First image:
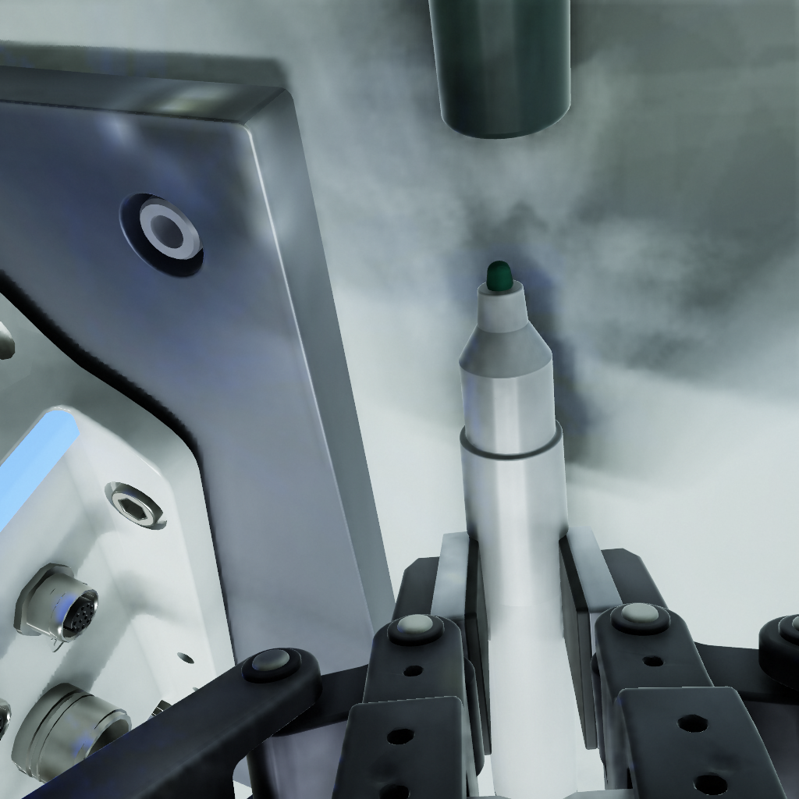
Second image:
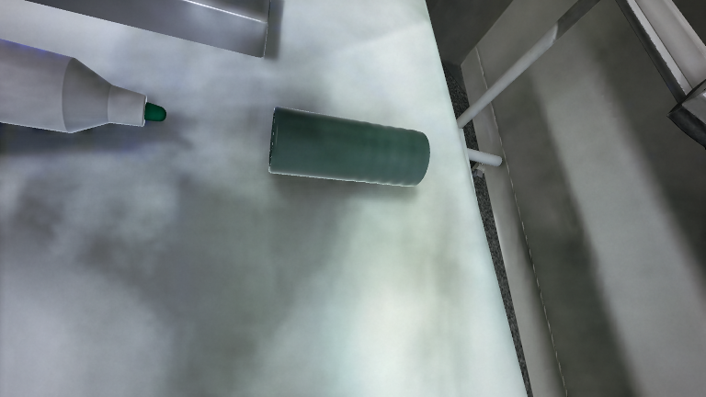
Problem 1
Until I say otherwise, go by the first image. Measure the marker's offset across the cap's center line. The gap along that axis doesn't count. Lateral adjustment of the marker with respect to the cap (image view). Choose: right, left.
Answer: Right
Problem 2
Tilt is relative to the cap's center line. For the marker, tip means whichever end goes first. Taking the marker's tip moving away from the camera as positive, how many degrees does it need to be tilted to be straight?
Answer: -14°
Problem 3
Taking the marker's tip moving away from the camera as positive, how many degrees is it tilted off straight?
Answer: 14°
